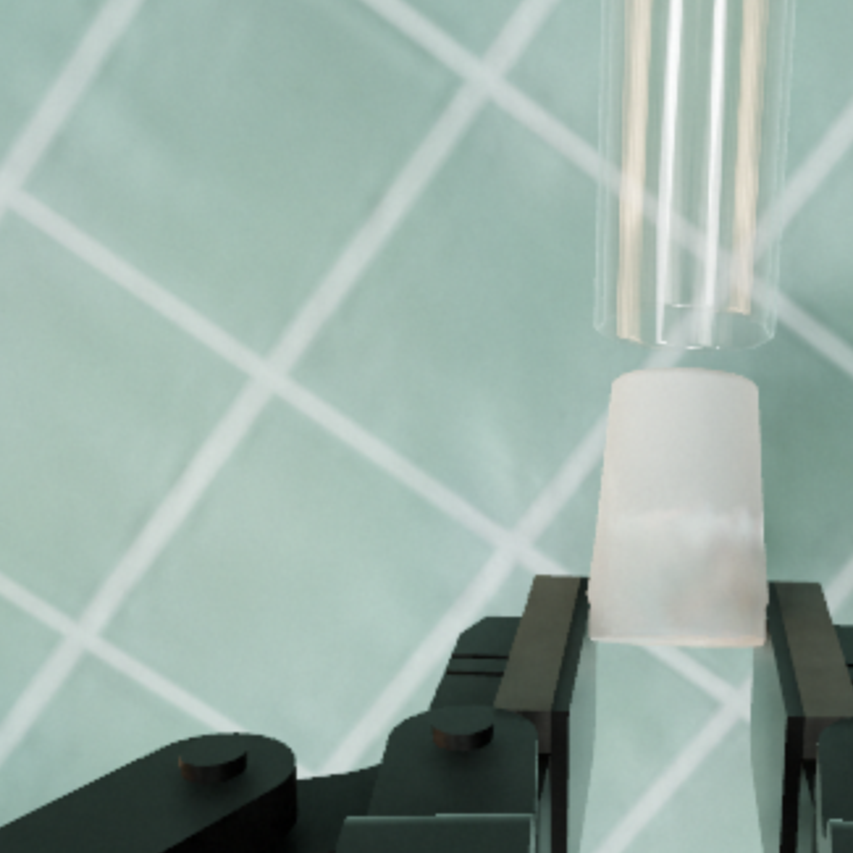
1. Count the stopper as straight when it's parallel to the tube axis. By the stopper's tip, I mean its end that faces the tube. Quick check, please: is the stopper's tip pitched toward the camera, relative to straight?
No
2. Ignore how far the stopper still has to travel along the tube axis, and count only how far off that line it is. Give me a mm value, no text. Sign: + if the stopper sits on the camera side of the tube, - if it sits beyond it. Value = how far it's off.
3.1
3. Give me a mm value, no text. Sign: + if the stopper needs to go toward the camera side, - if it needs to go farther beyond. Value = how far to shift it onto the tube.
-3.1
